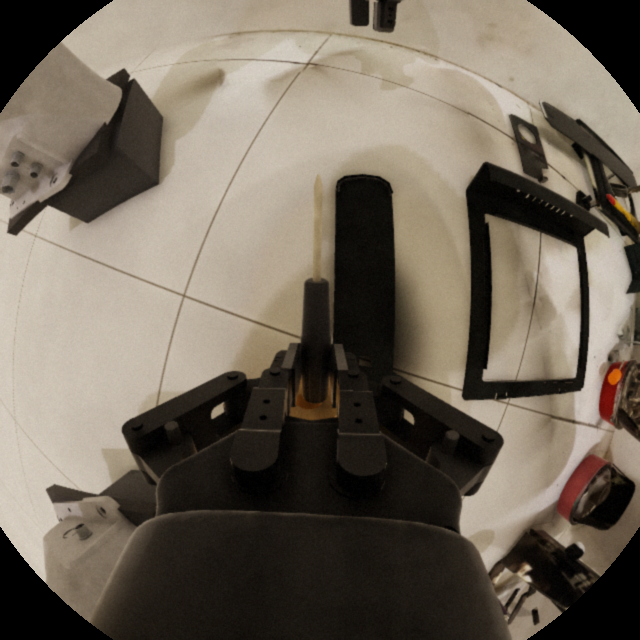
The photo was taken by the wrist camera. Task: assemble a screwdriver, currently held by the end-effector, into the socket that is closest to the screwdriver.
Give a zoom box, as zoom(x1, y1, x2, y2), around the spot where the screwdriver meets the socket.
zoom(250, 310, 380, 440)
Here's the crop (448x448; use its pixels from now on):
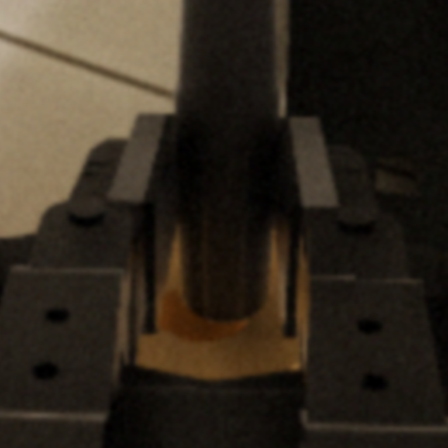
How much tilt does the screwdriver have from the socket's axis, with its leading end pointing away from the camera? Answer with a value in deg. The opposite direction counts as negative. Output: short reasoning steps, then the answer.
If it were straight, the screwdriver would be seen about 53° from end-on
It's seen about 46° from end-on
Its back end leans 53 - 46 = 7° toward the camera, so its leading end points away from the camera
Answer: +7
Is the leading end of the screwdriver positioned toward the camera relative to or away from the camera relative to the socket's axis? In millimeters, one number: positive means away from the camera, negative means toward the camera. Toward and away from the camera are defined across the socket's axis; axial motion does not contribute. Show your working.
Leading end at [225, 300], socket at [201, 311]
Gap along the axis ≈ 2.8 mm
Pushed straight in, it lands at [224, 311]
Its miss has a component of 1.2 px away from the camera
Scale that way ≈ 3.03 px/mm
Offset = 1.2 / 3.03 = 0.4 mm
Answer: +0.4
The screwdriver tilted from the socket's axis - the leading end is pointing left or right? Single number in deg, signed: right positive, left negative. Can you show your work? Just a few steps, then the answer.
Leading end at [225, 300]
50 mm back along its center line: [227, 81]
If it were straight, that would be at [233, 65]
The difference has a component of 6.0 px left
At about 5.92 px/mm, that's 6.0 / 5.92 = 1.0 mm
Its back end leans asin(1.0 / 50) = 1° that way, so its leading end points right
Answer: +1
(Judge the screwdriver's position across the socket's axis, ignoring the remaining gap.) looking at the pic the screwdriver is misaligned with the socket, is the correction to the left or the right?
to the left
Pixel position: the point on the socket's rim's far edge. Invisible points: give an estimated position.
[202, 284]
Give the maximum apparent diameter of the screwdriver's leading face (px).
82 px
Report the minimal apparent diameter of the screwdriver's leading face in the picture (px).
56 px
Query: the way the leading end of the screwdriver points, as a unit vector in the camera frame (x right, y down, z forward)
[-0.02, 0.89, 0.46]
